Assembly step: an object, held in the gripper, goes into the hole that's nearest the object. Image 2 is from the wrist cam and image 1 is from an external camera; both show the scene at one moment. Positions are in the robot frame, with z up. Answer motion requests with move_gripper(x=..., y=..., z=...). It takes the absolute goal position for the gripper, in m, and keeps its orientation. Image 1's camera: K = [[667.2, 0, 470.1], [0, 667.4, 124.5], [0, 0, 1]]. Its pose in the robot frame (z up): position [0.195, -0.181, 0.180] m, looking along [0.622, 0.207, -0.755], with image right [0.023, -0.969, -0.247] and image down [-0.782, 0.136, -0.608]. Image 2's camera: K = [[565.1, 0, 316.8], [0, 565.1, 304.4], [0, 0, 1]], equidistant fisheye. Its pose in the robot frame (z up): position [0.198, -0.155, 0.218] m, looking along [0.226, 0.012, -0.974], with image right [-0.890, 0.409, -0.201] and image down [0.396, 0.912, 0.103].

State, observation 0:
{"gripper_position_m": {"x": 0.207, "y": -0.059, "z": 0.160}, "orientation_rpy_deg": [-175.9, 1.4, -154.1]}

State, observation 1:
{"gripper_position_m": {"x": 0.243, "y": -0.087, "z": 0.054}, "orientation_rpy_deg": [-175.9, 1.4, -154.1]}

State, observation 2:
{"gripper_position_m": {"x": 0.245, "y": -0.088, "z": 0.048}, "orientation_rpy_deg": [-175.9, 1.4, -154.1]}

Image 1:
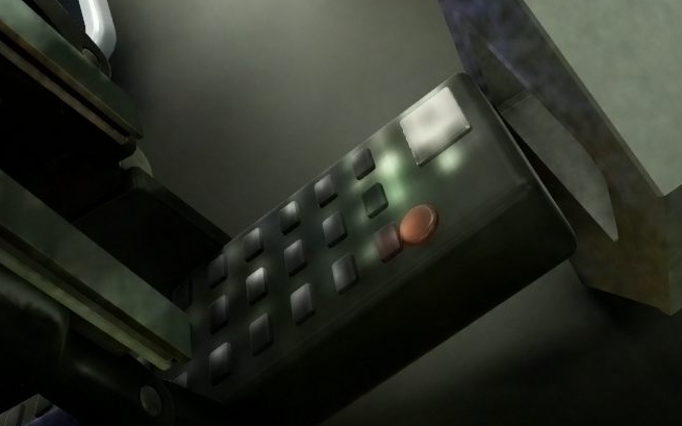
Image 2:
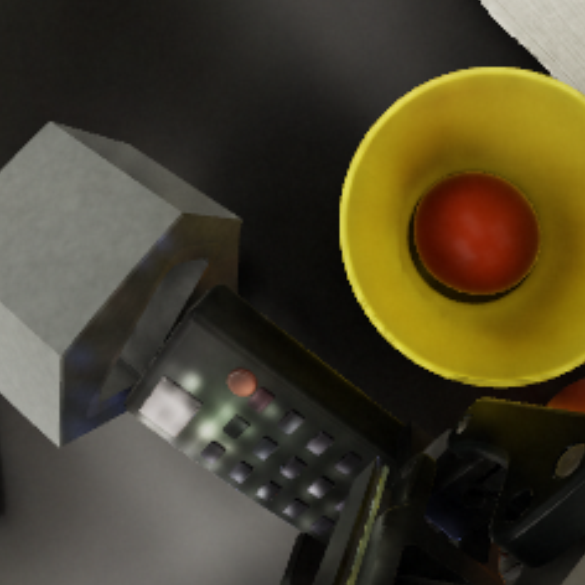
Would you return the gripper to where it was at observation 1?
move_gripper(x=0.243, y=-0.087, z=0.054)
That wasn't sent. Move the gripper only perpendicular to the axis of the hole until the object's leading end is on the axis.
move_gripper(x=0.242, y=-0.090, z=0.054)
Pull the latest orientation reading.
[-175.9, 1.4, -154.1]
